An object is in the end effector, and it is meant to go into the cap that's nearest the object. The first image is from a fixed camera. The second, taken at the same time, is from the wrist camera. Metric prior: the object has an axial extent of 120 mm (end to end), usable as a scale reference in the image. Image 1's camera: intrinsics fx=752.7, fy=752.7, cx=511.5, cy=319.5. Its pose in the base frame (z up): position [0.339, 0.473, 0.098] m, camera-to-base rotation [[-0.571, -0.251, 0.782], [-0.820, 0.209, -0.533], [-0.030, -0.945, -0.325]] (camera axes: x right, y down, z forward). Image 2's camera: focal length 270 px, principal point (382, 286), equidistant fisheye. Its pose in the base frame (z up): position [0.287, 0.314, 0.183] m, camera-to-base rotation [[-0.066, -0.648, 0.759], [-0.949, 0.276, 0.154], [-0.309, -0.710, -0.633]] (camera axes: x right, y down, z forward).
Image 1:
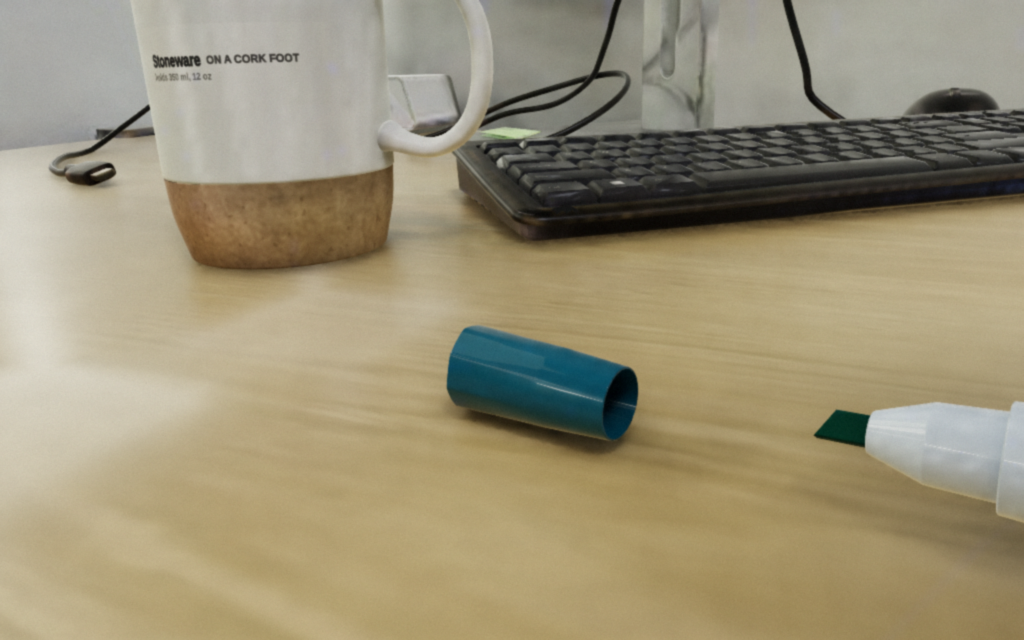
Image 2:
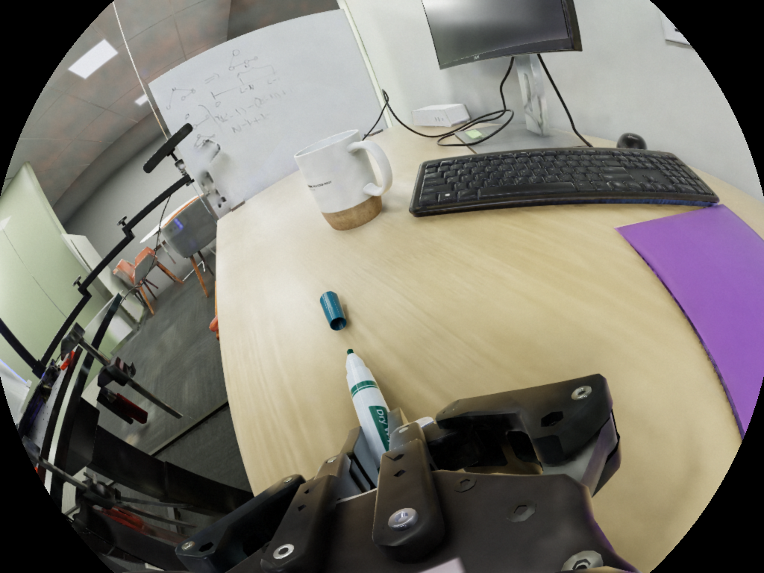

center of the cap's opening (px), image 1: (620, 404)
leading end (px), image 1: (816, 427)
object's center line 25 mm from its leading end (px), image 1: (1008, 465)
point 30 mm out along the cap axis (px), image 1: (788, 446)
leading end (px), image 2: (348, 350)
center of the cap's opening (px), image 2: (338, 323)
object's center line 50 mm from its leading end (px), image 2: (370, 407)
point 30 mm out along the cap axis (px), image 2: (348, 350)
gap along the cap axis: 33.8 mm
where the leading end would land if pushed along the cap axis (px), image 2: (337, 320)
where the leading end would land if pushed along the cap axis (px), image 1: (623, 382)

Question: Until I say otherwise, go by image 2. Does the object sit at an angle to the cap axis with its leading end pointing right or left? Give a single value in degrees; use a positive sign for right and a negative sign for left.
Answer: 1

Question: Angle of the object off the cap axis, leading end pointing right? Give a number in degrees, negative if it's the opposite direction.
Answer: 1

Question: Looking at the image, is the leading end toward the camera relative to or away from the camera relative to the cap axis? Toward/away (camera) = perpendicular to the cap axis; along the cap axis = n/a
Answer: toward

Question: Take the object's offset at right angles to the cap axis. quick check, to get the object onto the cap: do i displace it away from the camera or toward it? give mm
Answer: away from the camera, 4.1 mm
